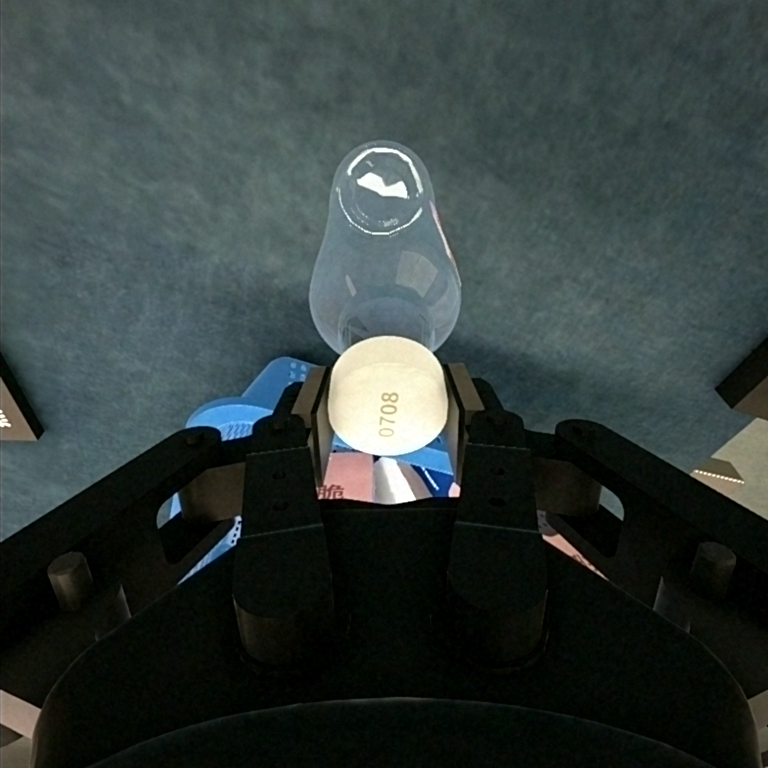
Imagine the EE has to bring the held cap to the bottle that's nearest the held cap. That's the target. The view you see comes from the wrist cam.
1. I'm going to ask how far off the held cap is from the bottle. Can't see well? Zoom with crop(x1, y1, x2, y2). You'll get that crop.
crop(300, 260, 480, 440)
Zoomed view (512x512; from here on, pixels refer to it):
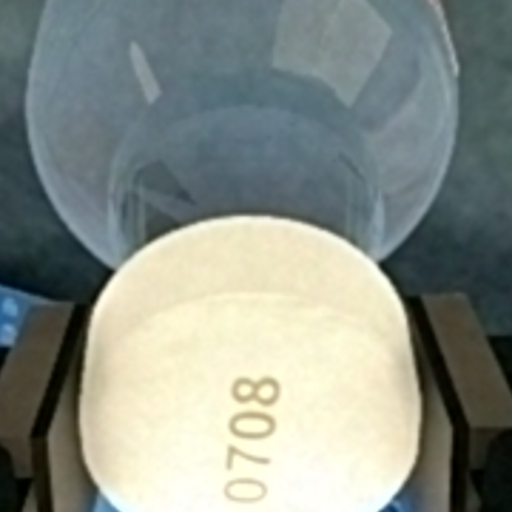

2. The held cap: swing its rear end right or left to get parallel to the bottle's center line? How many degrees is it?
0 degrees

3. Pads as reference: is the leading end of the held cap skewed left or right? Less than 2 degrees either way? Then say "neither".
neither

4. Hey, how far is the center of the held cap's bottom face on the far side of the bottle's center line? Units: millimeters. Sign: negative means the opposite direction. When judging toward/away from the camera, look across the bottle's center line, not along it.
2

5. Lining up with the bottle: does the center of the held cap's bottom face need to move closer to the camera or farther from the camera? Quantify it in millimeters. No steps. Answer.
2 mm closer

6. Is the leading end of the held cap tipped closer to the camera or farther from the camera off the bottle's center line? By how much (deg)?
0 degrees

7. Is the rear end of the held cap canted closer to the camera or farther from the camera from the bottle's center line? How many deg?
0 degrees

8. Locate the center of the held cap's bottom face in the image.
[248, 344]

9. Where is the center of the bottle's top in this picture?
[247, 265]

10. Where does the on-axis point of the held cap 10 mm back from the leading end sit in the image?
[249, 401]

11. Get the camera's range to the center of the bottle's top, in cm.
16.4 cm

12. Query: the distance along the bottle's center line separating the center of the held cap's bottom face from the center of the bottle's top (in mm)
12

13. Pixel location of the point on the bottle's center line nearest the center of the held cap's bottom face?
[249, 327]

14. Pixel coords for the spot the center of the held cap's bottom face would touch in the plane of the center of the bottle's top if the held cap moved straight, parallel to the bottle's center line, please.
[246, 282]

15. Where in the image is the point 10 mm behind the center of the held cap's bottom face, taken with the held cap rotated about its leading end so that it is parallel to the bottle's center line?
[250, 402]
